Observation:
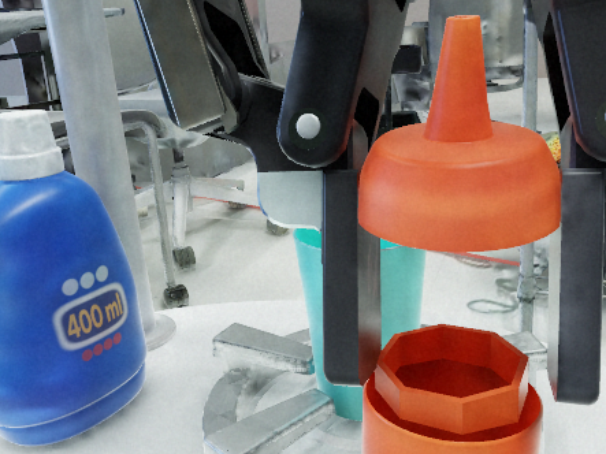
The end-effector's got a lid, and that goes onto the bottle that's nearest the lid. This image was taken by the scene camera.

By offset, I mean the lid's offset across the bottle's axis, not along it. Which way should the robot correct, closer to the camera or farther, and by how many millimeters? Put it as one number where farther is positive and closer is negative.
+3 mm

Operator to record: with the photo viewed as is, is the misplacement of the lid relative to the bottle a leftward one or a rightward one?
Rightward

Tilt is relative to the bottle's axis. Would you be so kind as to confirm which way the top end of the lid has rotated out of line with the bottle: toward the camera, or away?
Toward
